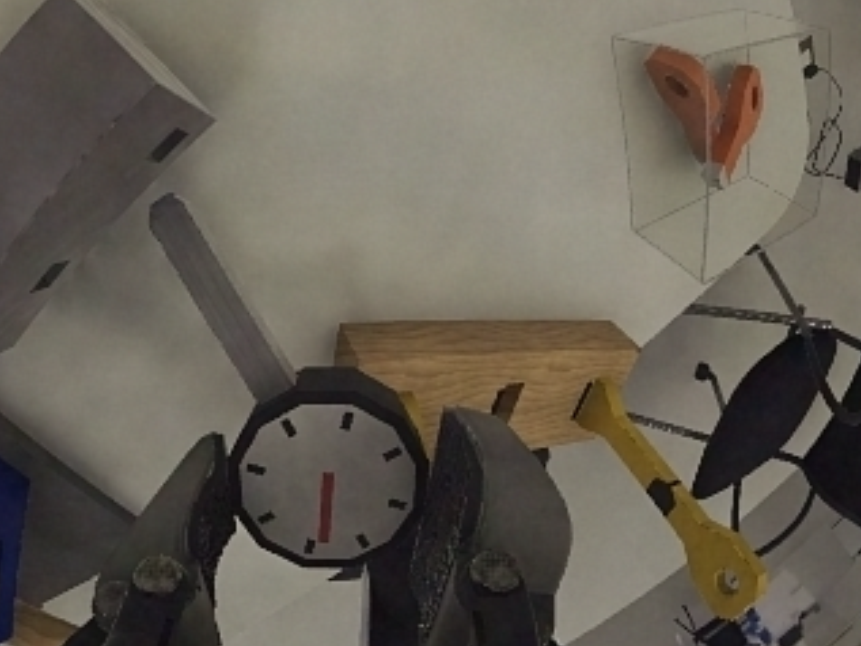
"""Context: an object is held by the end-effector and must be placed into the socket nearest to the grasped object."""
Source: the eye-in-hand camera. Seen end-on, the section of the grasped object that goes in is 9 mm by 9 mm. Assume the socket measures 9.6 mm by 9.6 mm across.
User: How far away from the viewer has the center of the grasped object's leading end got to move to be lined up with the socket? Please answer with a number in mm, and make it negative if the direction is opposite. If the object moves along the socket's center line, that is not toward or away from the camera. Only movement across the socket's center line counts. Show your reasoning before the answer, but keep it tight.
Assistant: Leading end at [162, 199], socket at [167, 146]
Gap along the axis ≈ 8.0 mm
Pushed straight in, it lands at [139, 174]
Its miss has a component of 2.7 px away from the viewer
Scale that way ≈ 1.32 px/mm
Offset = 2.7 / 1.32 = 2.0 mm
=> -2.0

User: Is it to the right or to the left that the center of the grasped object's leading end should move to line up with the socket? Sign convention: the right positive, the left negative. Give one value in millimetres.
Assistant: 8.5

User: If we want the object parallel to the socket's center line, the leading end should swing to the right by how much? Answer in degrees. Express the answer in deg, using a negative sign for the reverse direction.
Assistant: -11

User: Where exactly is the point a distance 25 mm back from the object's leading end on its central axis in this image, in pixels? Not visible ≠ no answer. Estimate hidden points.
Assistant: [220, 294]

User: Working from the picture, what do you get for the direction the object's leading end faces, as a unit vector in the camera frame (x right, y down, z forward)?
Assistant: [-0.50, -0.83, -0.25]

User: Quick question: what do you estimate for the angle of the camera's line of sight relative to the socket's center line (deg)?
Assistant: 72

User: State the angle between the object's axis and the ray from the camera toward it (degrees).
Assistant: 76

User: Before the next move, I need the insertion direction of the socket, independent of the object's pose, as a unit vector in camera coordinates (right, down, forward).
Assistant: [-0.65, -0.71, -0.26]
